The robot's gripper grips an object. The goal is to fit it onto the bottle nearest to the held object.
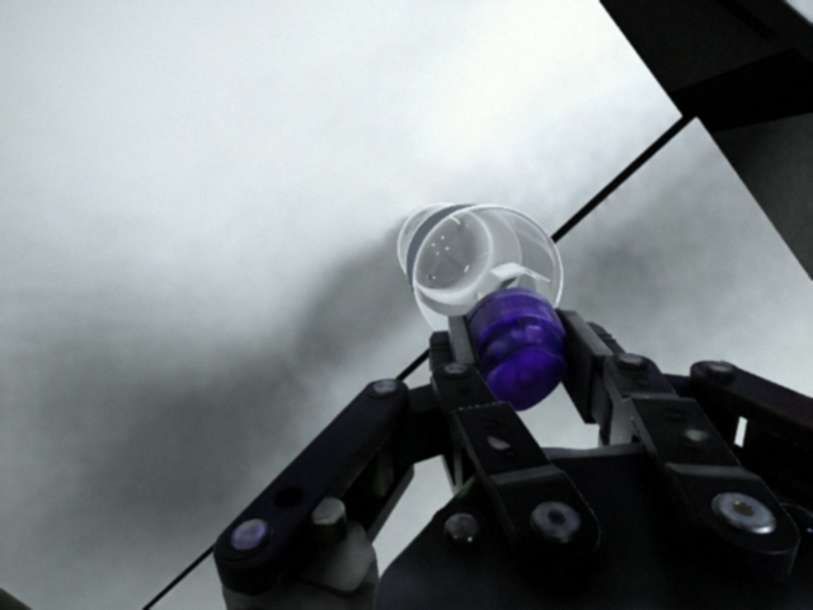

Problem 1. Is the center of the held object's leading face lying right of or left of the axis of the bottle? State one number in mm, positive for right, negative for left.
-8.9
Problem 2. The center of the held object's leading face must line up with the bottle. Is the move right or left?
Right
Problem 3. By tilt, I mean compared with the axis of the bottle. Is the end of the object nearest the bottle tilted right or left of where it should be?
right
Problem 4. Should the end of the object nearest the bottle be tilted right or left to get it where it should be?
left
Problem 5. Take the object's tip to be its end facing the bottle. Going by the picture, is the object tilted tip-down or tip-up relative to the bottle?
tip-up
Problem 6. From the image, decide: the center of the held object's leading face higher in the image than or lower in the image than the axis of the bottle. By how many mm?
Lower, 4.9 mm
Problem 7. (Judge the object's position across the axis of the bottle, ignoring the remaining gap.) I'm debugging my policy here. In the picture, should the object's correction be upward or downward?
Upward
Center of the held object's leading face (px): (510, 328)
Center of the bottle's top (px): (522, 304)
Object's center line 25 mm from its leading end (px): (525, 372)
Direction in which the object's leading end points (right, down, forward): [0.01, -0.49, 0.87]
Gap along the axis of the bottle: 15.0 mm
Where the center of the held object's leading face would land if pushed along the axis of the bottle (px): (498, 317)
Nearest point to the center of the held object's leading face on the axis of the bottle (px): (536, 313)
